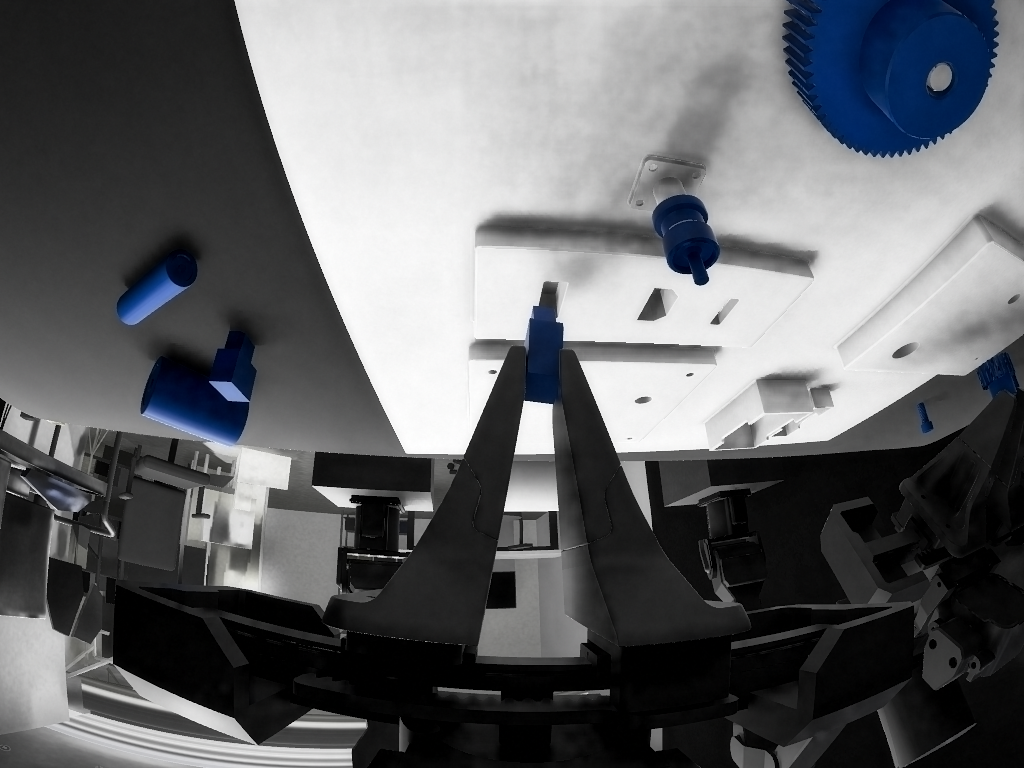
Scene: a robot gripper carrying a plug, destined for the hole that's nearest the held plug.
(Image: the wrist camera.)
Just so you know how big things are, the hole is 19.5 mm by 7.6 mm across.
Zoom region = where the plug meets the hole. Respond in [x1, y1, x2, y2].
[410, 250, 670, 510]
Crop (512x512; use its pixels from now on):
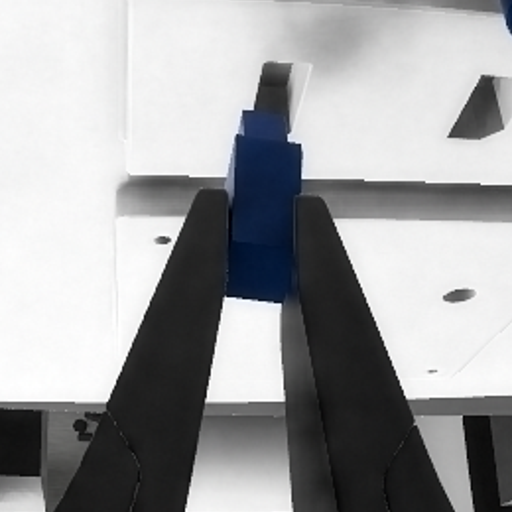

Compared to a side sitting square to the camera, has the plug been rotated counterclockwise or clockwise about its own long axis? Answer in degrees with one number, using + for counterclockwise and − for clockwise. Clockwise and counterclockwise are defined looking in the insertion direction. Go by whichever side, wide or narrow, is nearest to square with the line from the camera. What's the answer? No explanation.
-13

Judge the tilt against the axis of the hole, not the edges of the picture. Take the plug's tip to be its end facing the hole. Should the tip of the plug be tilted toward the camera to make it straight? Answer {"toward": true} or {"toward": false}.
{"toward": true}

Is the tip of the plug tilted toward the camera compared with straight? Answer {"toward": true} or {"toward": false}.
{"toward": false}

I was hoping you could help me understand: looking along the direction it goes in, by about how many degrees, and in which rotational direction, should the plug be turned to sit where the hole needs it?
4° counterclockwise

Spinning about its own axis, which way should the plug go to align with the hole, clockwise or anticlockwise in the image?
It should go anticlockwise.

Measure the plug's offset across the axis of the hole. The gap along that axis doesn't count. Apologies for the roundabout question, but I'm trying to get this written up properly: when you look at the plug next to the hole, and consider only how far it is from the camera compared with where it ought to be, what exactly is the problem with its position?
It's too close to the camera

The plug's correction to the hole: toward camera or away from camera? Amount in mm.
Away from camera, 1.9 mm.
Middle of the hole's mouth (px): (278, 100)
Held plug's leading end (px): (252, 162)
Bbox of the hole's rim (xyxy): [248, 62, 312, 134]
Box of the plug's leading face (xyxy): [221, 109, 285, 212]
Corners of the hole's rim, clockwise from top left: (264, 62), (312, 64), (291, 134), (248, 132)
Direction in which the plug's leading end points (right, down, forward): [0.02, -0.64, 0.77]
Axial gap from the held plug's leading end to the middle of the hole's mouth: 12.9 mm
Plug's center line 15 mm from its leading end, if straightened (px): (258, 250)
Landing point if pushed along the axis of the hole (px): (247, 95)
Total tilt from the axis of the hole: 25 deg
